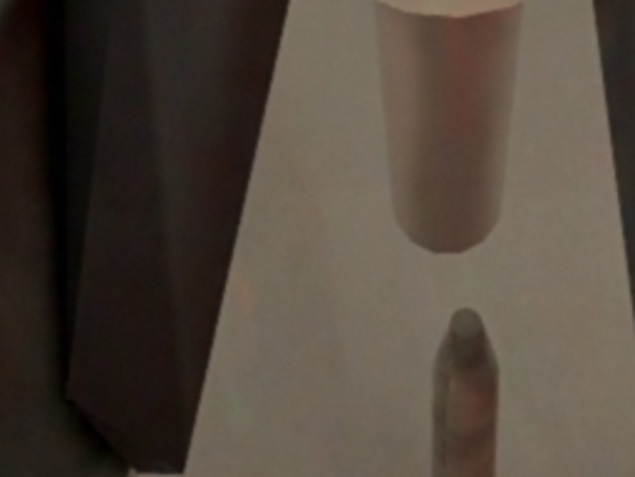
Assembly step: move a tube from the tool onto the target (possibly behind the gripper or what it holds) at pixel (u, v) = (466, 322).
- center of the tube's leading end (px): [447, 197]
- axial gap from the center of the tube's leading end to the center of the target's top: 3.1 cm
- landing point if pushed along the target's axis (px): [447, 339]

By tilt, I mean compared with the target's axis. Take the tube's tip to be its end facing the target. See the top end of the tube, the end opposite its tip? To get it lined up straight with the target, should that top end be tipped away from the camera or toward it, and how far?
Away from the camera, 14 degrees.

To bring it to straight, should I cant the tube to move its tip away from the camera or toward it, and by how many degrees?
Tip toward the camera, 14°

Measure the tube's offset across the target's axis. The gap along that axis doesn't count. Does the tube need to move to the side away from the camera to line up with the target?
Yes
